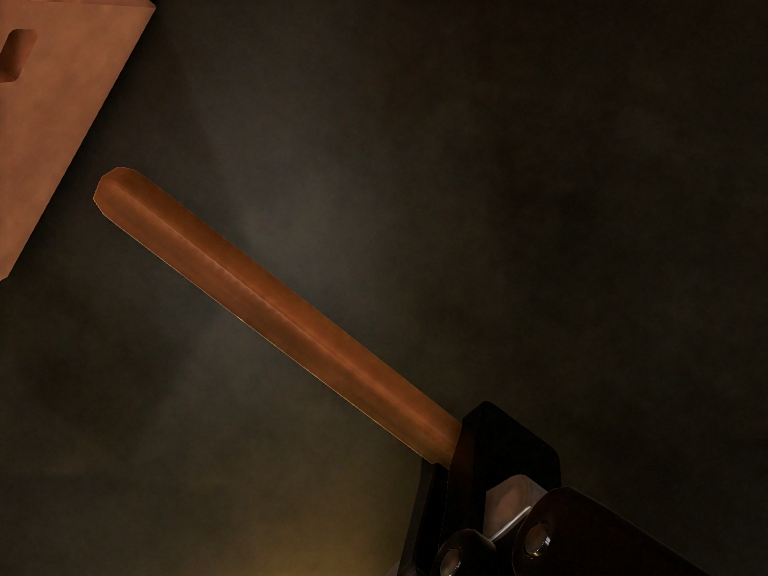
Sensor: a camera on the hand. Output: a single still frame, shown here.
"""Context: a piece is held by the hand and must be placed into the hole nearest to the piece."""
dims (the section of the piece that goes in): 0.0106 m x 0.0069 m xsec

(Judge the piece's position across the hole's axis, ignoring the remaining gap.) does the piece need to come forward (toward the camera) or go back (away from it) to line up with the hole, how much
forward, 6.4 mm
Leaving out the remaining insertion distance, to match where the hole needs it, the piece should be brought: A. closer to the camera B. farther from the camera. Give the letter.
A
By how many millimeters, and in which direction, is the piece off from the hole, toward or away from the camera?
6.4 mm away from the camera
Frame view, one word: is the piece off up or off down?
down
